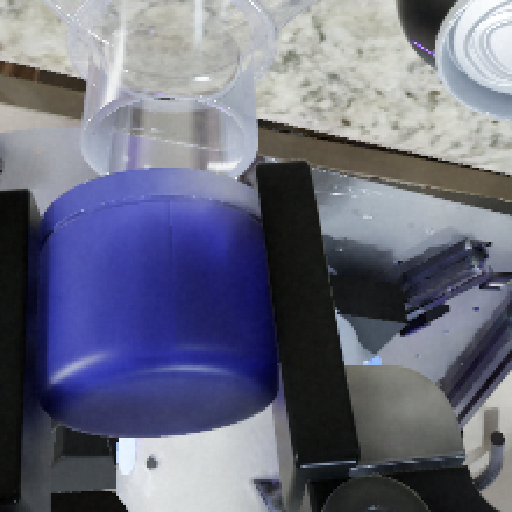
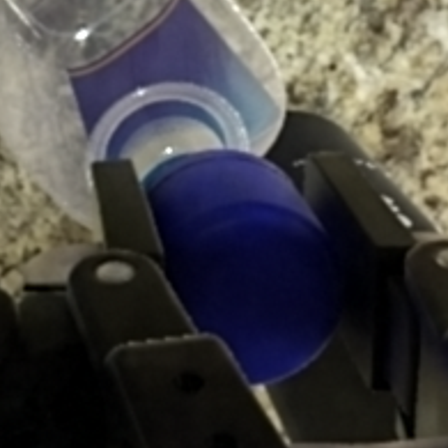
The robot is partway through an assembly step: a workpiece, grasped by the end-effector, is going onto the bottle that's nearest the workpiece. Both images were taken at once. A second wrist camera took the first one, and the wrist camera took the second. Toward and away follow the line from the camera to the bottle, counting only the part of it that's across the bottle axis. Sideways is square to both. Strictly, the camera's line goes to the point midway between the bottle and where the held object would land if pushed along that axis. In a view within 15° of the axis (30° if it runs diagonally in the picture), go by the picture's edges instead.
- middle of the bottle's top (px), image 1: [169, 145]
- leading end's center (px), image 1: [156, 224]
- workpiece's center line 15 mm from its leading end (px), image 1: [160, 336]
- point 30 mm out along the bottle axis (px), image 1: [164, 352]
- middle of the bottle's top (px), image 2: [190, 207]
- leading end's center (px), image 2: [216, 233]
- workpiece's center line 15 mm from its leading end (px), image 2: [236, 276]
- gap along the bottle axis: 11.8 mm
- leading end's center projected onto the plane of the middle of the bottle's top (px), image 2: [199, 199]
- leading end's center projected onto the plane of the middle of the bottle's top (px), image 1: [159, 151]
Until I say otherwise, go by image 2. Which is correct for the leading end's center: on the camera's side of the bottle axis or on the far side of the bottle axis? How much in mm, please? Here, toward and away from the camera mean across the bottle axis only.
camera's side, 0.5 mm
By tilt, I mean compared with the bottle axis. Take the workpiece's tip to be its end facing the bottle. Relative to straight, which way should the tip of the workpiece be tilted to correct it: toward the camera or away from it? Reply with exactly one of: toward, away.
toward
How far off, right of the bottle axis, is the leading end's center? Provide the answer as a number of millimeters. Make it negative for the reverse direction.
2.0
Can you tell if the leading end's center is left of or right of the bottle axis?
right
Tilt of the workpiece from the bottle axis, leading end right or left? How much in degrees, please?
right, 1°
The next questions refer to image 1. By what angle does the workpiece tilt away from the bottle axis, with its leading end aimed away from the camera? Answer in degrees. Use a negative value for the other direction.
-5
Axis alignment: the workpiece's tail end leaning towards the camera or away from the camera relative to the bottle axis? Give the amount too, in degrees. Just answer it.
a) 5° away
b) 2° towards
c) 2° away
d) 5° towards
a
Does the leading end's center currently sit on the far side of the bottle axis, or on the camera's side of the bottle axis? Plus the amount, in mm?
far side, 1.4 mm
